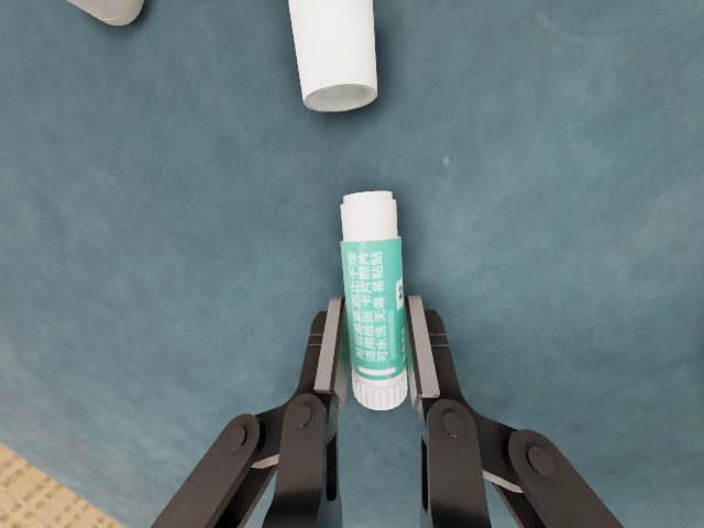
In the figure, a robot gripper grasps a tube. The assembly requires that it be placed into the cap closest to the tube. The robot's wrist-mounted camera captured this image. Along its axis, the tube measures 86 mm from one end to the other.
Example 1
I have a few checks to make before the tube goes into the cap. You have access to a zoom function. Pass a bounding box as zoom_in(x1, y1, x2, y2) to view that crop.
zoom_in(160, 50, 530, 420)
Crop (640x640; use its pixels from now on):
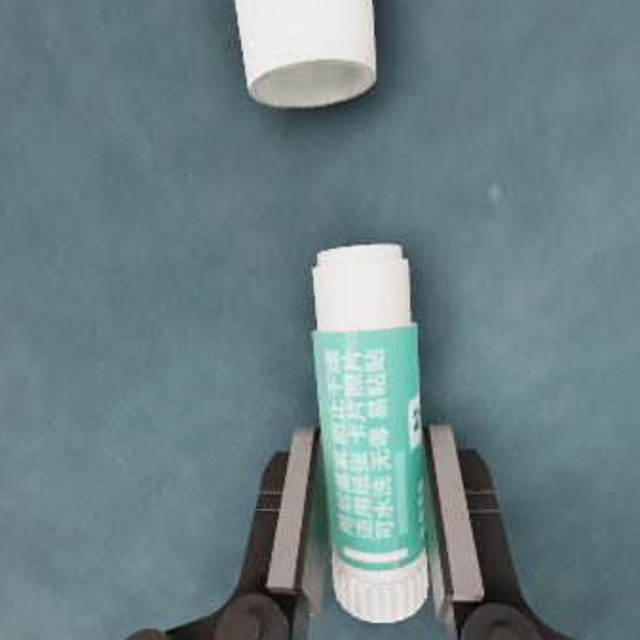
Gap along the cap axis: 32 mm
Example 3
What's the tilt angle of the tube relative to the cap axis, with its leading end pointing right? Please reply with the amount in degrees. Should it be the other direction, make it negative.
+1
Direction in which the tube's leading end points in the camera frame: [-0.08, -0.98, -0.18]
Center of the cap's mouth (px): (312, 87)
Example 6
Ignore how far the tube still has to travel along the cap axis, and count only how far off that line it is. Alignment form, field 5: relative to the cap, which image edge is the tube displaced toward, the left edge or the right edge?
Right edge
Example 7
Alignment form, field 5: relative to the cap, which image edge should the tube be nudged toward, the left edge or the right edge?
Left edge
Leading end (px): (359, 250)
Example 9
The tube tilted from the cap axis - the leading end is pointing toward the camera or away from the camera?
Away
